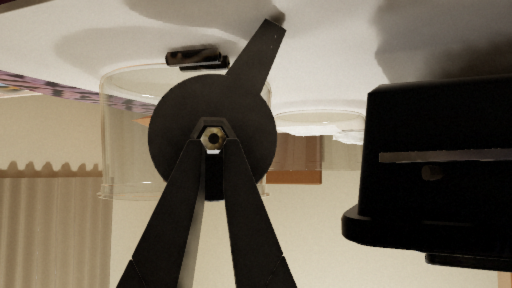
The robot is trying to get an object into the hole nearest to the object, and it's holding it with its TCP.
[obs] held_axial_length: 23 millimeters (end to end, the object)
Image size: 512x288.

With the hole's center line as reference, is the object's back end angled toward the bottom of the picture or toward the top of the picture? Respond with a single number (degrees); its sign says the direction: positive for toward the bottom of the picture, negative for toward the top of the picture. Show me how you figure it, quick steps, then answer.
Leading end at (212, 144)
20 mm back along its center line: (213, 139)
If it were straight, that would be at (213, 138)
The difference has a component of 1.1 px toward the bottom of the picture
At about 4.02 px/mm, that's 1.1 / 4.02 = 0.3 mm
Its back end leans asin(0.3 / 20) = 1° that way, so its leading end points toward the top of the picture
=> 1
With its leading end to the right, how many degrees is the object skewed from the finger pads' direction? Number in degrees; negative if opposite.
-4
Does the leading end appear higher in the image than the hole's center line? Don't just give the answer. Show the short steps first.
Leading end at (212, 144), hole at (213, 136)
Gap along the axis ≈ 4.1 mm
Pushed straight in, it lands at (212, 145)
Its miss has a component of 8.3 px toward the bottom of the picture
Scale that way ≈ 3.25 px/mm
Offset = 8.3 / 3.25 = 2.6 mm
=> No
